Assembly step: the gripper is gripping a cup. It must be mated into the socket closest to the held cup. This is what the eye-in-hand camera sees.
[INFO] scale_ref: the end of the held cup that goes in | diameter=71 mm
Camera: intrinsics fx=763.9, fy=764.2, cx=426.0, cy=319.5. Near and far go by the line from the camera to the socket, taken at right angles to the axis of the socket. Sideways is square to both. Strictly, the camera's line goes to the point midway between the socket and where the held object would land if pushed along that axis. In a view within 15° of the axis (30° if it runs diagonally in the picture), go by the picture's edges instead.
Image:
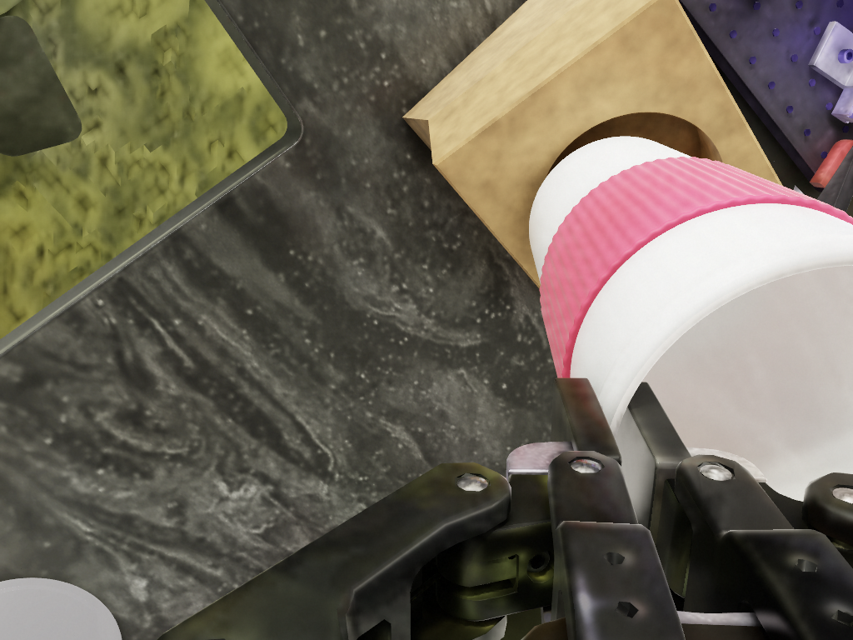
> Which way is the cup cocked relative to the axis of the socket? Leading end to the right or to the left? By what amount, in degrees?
Left, 6°

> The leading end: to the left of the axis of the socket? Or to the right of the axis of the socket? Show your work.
Leading end at (614, 222), socket at (631, 202)
Gap along the axis ≈ 7.3 mm
Pushed straight in, it lands at (609, 213)
Its miss has a component of 24.2 px to the left
Scale that way ≈ 2.62 px/mm
Offset = 24.2 / 2.62 = 9.2 mm
Final answer: Left

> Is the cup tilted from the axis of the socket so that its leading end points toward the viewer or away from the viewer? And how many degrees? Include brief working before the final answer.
If it were straight, the cup would be seen about 32° from end-on
It's seen about 23° from end-on
Its tail end leans 32 - 23 = 9° toward the viewer, so its leading end points away from the viewer
Final answer: Away, 9°
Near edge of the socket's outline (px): (593, 126)
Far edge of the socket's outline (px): (664, 268)
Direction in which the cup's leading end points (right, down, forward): [-0.03, -0.41, 0.91]
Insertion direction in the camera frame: [-0.03, -0.58, 0.81]
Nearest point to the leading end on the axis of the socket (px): (635, 211)
